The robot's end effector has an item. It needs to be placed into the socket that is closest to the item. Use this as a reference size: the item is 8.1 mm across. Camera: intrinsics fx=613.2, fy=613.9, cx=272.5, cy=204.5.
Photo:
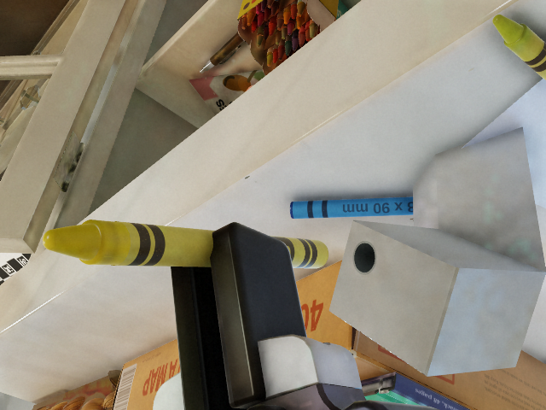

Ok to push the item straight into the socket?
Not yet. Swing the item's back end 21 deg to the far side, pivoting on its leading end. Shift the item 3.8 mm to the far side. Then slide it straight in.
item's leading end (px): (317, 254)
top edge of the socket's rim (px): (365, 242)
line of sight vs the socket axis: 46 deg
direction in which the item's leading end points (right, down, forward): [0.55, 0.09, 0.83]
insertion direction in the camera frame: [0.81, 0.09, 0.58]
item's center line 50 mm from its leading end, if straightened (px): (156, 244)
